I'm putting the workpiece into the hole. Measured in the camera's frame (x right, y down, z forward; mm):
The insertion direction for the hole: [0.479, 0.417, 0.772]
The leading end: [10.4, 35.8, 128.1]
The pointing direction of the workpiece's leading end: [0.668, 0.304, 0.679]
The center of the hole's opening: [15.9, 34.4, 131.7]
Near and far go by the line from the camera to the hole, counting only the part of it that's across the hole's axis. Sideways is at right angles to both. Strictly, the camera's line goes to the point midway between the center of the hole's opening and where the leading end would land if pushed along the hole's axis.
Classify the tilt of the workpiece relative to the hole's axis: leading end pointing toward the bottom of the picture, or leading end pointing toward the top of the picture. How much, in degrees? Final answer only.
10° up
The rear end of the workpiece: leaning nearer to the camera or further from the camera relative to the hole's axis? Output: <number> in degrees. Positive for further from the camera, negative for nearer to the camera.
10
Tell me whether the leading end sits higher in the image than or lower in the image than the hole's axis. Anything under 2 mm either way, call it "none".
Lower
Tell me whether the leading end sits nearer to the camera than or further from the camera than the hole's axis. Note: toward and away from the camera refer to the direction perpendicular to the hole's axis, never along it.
Further
